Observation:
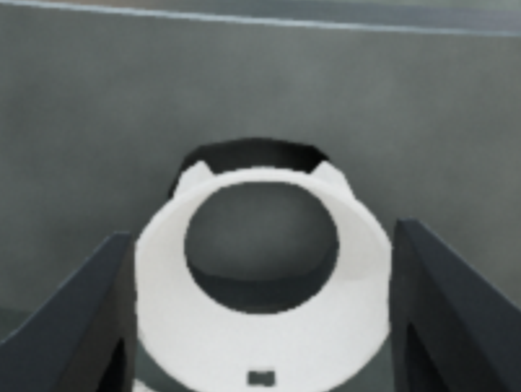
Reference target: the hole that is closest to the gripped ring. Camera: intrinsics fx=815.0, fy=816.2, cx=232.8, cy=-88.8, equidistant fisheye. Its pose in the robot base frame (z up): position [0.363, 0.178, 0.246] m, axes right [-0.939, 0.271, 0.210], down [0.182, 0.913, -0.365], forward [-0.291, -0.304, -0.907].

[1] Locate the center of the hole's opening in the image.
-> (256, 225)
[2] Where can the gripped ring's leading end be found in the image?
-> (261, 248)
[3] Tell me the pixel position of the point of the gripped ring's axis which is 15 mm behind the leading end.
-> (263, 290)
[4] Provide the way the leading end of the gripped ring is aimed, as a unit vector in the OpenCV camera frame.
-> [0.02, -0.01, 1.00]
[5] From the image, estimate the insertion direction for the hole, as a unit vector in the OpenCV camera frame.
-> [0.03, -0.04, 1.00]
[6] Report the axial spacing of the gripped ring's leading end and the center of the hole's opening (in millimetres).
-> 21.5 mm
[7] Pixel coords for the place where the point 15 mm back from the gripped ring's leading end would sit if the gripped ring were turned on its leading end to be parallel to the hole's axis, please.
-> (262, 292)
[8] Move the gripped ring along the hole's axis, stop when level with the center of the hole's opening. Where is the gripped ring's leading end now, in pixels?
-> (260, 199)
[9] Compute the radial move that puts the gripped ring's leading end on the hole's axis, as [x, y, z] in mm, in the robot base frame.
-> [1.7, 4.7, -2.4]
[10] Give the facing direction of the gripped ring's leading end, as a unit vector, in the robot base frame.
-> [-0.31, -0.31, -0.90]
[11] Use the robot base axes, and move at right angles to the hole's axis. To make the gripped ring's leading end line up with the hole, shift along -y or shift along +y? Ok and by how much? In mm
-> +y, 4.7 mm
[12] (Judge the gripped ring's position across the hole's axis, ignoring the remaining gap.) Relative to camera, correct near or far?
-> Far
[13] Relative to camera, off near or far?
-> Near
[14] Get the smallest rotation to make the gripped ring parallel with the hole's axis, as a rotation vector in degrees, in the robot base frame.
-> [-1, 1, 0]
